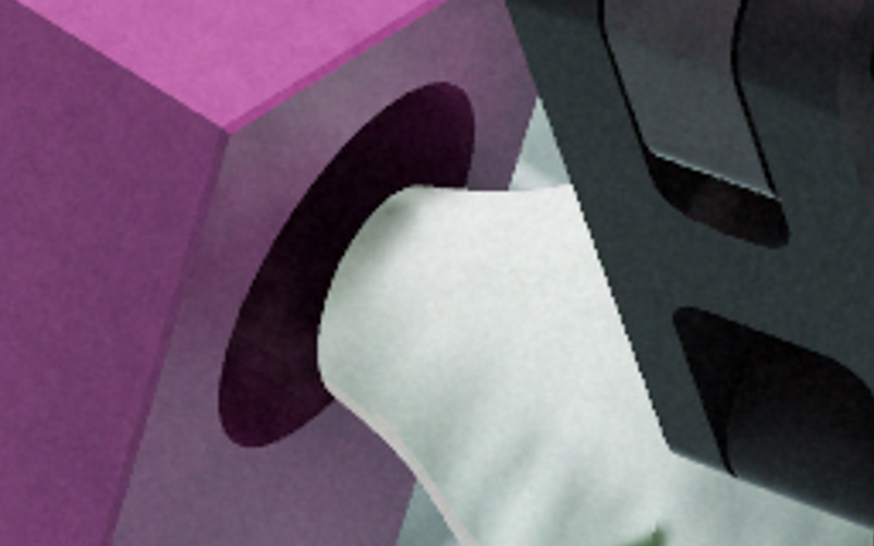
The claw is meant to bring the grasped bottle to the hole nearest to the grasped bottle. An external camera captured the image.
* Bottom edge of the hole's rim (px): (236, 444)
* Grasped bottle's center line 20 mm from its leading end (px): (599, 384)
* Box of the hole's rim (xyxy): [218, 82, 475, 446]
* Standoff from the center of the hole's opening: 2 mm
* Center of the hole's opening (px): (348, 266)

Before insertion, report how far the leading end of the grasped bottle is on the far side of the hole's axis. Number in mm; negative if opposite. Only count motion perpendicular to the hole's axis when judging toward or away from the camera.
3

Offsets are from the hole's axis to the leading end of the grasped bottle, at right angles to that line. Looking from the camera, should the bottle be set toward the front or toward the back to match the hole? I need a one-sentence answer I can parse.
It should be set toward the front.

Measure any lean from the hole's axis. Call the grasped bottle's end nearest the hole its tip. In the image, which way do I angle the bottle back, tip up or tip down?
Tip up

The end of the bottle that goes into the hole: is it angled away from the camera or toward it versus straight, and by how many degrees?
Away from the camera, 6°

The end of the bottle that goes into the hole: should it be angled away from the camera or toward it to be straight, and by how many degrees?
Toward the camera, 6°
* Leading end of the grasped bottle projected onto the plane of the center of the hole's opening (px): (356, 278)
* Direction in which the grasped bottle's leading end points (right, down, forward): [-0.81, -0.35, 0.47]
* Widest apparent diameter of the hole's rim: 421 px
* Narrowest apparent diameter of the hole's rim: 149 px
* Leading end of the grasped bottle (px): (374, 289)
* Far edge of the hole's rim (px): (409, 304)
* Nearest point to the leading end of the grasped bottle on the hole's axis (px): (365, 277)
